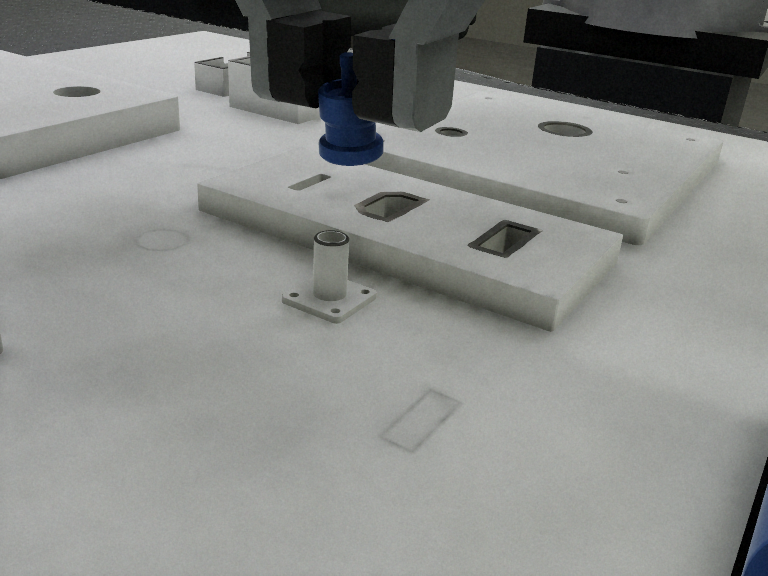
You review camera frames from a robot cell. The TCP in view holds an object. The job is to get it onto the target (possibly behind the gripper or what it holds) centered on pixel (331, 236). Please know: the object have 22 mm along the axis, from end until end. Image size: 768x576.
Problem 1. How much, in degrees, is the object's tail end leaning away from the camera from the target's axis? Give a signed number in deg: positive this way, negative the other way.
-6

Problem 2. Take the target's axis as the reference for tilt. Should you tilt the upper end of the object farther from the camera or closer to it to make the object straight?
farther

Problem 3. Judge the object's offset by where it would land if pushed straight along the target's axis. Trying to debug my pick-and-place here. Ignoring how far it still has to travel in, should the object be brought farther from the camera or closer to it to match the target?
Closer

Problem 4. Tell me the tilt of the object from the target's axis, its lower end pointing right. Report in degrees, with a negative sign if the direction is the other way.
4

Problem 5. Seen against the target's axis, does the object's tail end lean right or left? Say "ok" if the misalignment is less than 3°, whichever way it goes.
left

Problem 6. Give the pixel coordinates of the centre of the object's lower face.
(351, 153)

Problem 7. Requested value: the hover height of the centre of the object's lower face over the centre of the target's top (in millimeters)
20

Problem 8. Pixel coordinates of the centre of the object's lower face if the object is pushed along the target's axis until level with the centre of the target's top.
(347, 235)

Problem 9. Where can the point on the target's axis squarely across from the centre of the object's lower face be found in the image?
(334, 154)

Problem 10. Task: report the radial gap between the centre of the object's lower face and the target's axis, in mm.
4

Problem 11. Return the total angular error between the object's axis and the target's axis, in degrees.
7
